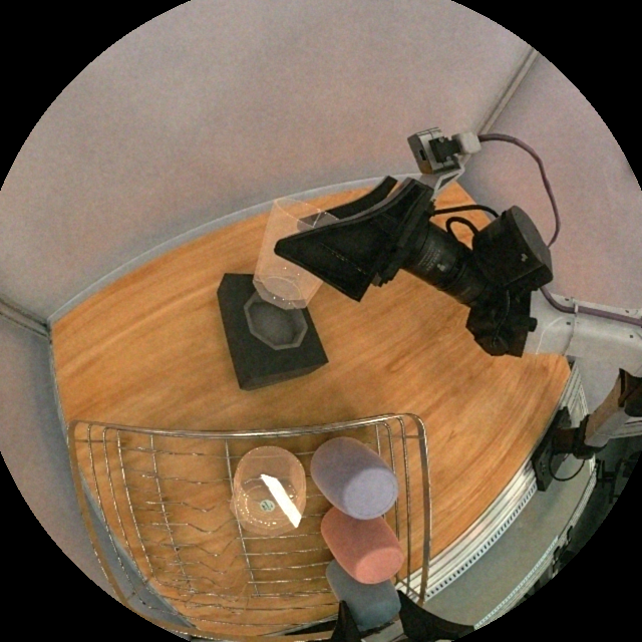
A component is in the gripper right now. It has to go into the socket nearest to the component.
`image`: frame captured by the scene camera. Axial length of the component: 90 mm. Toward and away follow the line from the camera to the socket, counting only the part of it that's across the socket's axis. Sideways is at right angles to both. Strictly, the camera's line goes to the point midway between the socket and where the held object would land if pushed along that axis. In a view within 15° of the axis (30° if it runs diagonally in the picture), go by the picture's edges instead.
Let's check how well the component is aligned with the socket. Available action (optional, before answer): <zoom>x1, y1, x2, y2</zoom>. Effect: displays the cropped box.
<zoom>160, 210, 370, 420</zoom>
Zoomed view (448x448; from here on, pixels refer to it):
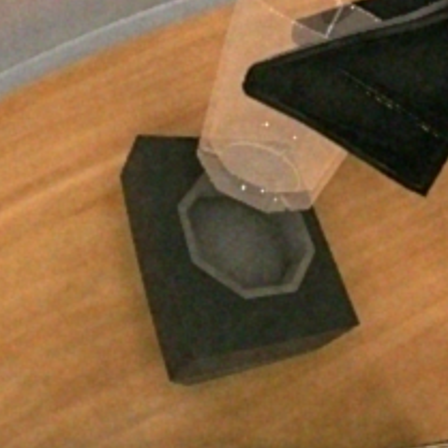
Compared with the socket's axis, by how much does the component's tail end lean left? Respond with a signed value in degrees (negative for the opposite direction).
13
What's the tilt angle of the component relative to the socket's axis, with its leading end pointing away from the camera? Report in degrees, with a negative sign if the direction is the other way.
-10
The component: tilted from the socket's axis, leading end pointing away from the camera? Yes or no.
no
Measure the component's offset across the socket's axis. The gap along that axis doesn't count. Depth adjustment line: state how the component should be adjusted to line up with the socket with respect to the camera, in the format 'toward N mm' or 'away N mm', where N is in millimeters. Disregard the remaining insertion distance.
toward 14 mm
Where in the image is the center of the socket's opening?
(249, 229)
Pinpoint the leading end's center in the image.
(259, 170)
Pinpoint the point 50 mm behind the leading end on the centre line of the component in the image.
(296, 89)
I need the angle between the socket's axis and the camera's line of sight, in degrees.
41°
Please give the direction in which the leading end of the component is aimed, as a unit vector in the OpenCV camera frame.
[-0.43, 0.70, 0.57]
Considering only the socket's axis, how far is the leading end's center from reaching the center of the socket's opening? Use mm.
25 mm
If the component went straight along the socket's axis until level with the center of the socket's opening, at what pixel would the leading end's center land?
(238, 196)
